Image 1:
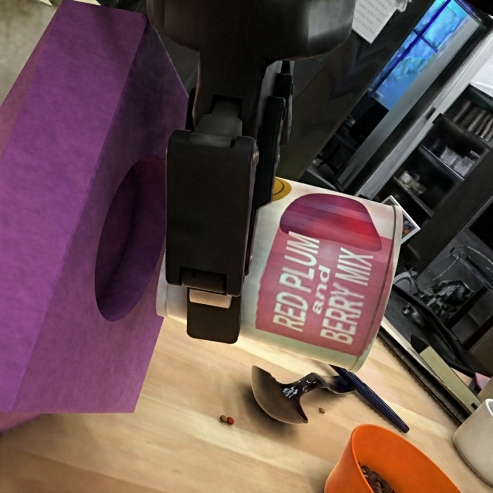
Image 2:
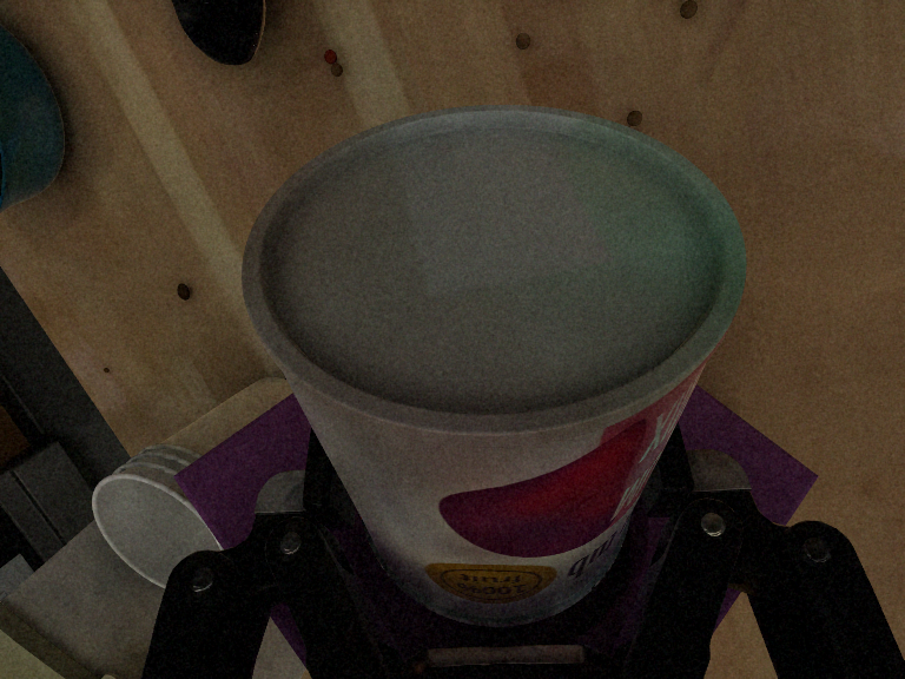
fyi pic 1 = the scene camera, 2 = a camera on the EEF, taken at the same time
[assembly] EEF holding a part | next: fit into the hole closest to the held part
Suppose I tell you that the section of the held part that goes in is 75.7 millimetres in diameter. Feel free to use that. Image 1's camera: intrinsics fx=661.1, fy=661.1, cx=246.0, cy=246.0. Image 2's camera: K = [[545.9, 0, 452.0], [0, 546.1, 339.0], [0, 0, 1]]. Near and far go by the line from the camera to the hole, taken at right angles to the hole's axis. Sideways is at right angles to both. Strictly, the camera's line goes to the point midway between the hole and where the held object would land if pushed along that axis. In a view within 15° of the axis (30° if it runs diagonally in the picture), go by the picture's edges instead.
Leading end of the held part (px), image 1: (181, 235)
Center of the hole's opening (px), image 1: (136, 238)
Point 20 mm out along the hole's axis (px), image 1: (177, 249)
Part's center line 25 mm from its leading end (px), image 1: (234, 249)
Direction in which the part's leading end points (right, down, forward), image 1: [-0.96, -0.26, 0.05]
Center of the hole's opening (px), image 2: (525, 503)
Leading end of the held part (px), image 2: (492, 481)
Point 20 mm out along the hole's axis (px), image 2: (536, 480)
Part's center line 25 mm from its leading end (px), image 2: (491, 437)
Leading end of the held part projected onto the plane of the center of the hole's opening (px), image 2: (486, 501)
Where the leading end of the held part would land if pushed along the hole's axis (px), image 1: (147, 226)
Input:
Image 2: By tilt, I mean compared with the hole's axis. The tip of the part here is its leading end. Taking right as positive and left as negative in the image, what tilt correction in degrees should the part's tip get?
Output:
-8°
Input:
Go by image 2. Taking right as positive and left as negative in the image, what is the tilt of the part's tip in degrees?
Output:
8°
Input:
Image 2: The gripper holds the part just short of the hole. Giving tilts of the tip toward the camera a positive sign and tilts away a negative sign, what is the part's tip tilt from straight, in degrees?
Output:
+2°
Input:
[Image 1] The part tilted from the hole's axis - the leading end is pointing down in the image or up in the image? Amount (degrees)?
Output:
1° up
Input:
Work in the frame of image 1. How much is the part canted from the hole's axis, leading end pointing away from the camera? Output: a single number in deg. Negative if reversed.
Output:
-9
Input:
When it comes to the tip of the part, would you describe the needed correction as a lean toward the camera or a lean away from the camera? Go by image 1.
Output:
Away
